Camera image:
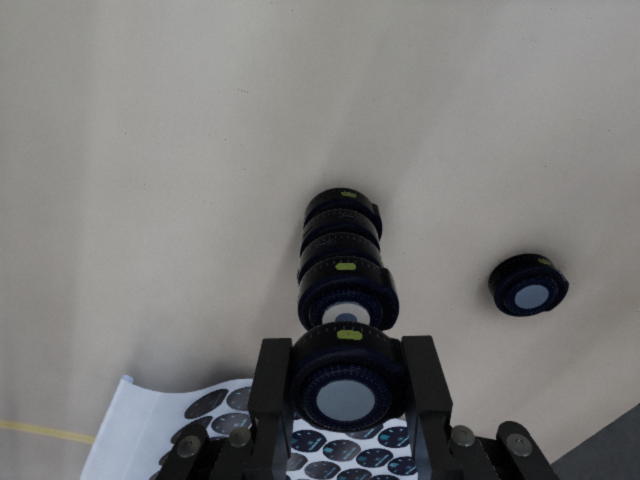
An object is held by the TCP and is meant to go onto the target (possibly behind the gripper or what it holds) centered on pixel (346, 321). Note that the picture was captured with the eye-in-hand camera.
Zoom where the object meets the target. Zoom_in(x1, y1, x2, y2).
zoom_in(230, 280, 410, 460)
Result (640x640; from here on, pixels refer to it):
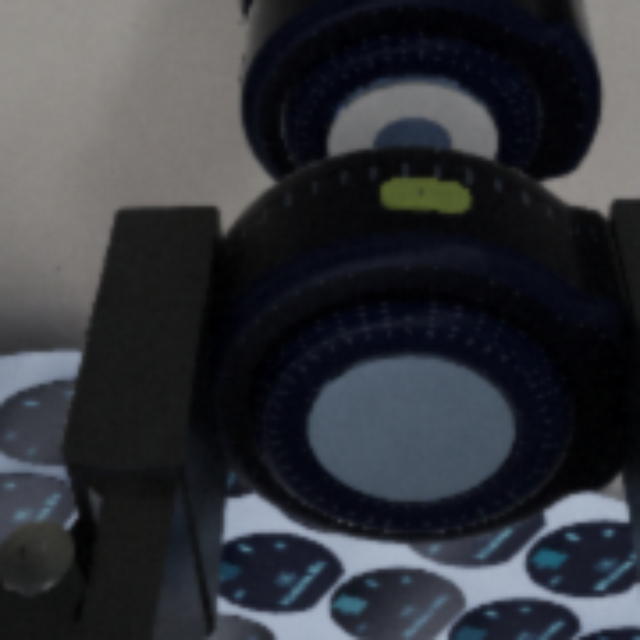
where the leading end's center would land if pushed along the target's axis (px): [411, 139]
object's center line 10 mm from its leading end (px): [423, 405]
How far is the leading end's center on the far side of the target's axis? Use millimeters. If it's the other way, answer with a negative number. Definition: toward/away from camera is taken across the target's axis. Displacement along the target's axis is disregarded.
-1
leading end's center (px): [419, 298]
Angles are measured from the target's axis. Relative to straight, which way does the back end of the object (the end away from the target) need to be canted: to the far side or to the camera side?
Far side
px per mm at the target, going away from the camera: 8.4
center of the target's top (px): [412, 147]
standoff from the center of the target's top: 16 mm
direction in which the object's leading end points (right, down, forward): [0.04, -0.47, 0.88]
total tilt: 8°
